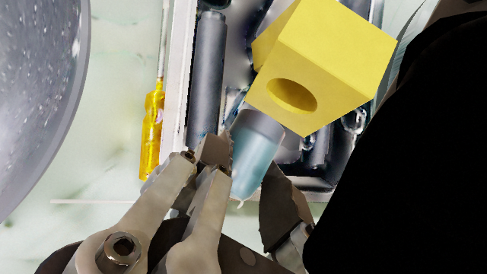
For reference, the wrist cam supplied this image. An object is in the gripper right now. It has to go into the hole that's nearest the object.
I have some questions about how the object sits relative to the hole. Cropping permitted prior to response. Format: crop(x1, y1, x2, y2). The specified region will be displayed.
crop(170, 10, 360, 200)
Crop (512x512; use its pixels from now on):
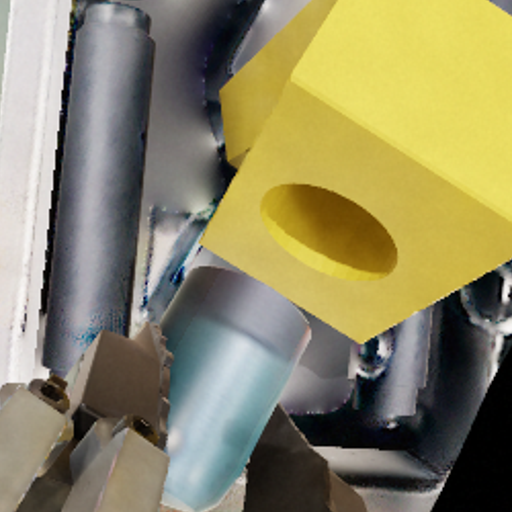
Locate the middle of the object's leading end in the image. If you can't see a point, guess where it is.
(249, 305)
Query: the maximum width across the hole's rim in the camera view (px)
150 px
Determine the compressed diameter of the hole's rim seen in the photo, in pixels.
78 px
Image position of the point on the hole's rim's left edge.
(261, 199)
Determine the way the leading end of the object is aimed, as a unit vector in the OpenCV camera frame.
[0.47, -0.83, 0.29]
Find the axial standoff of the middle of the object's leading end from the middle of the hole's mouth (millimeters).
27.4 mm
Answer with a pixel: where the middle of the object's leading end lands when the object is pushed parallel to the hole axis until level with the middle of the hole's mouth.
(304, 209)
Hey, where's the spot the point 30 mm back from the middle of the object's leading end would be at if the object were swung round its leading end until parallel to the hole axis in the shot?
(181, 423)
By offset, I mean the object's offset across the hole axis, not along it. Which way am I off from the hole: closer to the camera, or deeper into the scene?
Closer to the camera.
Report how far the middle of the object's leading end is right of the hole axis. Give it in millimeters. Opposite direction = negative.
-7.4
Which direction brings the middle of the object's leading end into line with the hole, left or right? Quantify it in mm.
right, 7.4 mm
